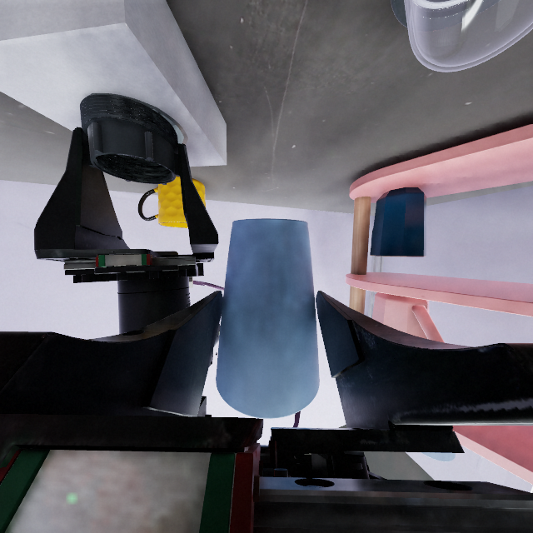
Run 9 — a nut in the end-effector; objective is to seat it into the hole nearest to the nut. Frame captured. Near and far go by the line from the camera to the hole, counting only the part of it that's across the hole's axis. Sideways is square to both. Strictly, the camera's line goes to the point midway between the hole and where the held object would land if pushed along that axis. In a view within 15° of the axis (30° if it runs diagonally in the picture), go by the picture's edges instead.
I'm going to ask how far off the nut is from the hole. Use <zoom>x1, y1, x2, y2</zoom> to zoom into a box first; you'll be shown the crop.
<zoom>10, 0, 220, 210</zoom>
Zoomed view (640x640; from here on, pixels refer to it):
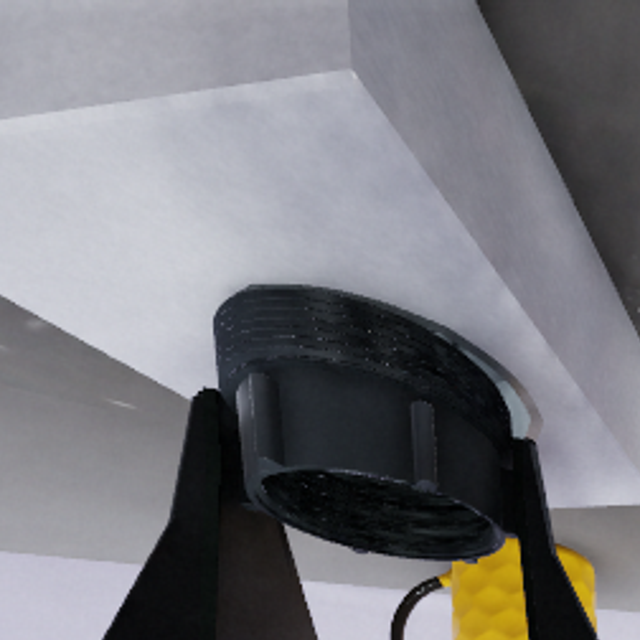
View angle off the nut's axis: 61.3 degrees
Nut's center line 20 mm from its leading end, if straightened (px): (383, 470)
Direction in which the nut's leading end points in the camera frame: [-0.01, -1.00, -0.08]
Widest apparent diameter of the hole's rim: 309 px
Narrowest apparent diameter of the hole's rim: 124 px
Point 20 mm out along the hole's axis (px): (404, 478)
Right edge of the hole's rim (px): (529, 432)
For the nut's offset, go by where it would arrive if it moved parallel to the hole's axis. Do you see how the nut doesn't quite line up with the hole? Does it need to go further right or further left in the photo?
It needs to go further right.
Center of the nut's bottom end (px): (378, 382)
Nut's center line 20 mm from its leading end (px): (384, 470)
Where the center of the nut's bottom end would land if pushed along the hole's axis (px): (378, 379)
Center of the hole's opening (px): (399, 393)
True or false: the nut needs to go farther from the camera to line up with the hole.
True
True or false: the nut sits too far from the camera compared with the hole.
False
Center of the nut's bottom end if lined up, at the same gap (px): (400, 396)
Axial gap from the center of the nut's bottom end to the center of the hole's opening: 1 mm
